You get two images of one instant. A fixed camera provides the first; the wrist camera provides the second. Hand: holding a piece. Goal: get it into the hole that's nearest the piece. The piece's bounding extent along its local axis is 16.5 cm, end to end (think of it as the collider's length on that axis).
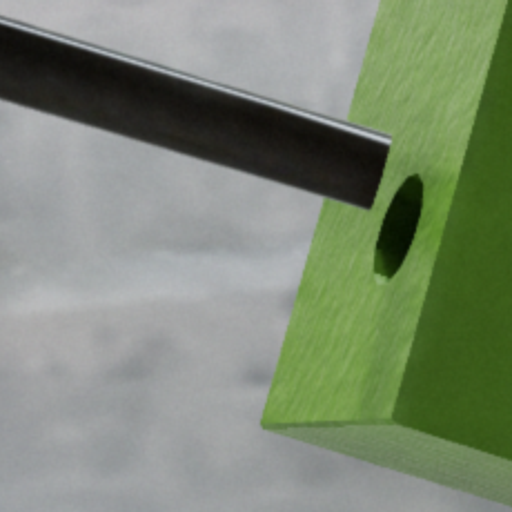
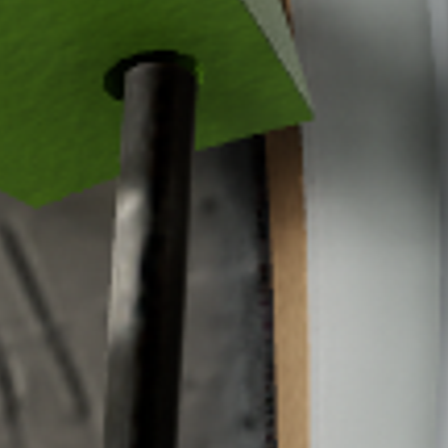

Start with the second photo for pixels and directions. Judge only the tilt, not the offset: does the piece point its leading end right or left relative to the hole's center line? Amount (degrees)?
12 degrees right
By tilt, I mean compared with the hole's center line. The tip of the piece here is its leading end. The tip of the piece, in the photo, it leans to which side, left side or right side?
right
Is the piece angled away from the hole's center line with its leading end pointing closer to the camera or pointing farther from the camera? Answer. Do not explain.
closer
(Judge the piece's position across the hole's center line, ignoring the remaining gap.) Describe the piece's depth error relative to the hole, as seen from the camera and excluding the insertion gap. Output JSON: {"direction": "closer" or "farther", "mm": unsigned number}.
{"direction": "closer", "mm": 4.2}
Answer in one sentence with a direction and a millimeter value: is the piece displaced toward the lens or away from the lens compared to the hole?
It is displaced 4.2 mm toward the lens.
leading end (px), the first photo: (380, 173)
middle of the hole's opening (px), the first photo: (397, 229)
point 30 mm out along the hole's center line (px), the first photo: (68, 113)
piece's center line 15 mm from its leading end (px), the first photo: (211, 121)
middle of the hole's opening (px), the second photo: (153, 78)
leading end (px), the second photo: (161, 79)
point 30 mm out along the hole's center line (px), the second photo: (202, 321)
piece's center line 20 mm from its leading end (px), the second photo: (150, 252)
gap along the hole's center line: 3.5 mm
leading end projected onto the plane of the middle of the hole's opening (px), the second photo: (155, 55)
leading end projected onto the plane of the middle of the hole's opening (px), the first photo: (417, 186)
